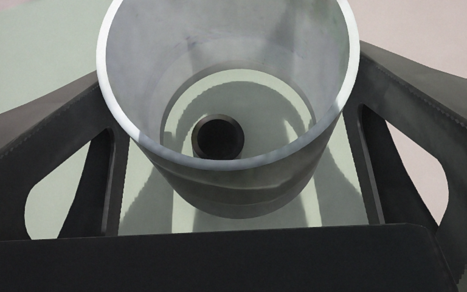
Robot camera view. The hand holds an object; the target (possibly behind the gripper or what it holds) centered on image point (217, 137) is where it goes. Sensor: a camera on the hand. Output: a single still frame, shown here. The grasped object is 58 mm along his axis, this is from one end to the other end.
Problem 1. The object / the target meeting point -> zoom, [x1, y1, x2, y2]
[130, 20, 370, 260]
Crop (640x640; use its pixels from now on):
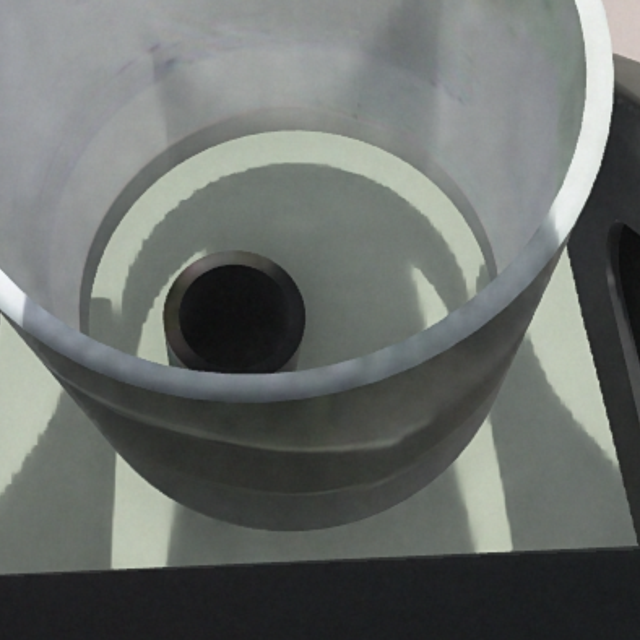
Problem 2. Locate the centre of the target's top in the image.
(234, 314)
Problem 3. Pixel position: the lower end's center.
(289, 312)
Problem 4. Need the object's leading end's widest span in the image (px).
438
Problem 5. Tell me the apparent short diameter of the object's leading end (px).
411
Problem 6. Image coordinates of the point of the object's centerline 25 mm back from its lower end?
(278, 232)
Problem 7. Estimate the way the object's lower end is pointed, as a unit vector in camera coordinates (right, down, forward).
[0.06, 0.31, 0.95]
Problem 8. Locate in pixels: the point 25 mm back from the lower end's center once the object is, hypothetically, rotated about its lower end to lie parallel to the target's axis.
(303, 228)
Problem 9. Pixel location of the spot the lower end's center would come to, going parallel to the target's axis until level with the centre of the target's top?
(288, 322)
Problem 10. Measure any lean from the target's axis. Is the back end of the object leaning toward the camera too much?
Yes
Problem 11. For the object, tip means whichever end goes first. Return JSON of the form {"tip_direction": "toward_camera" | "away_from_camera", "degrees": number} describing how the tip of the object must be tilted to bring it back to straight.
{"tip_direction": "toward_camera", "degrees": 2}
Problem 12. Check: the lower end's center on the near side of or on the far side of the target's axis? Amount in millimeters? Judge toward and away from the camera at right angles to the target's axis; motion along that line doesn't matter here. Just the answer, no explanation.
0 mm
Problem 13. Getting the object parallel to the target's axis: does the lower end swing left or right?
Left
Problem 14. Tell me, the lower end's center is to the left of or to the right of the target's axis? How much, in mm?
7 mm right
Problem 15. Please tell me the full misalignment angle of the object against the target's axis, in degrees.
6
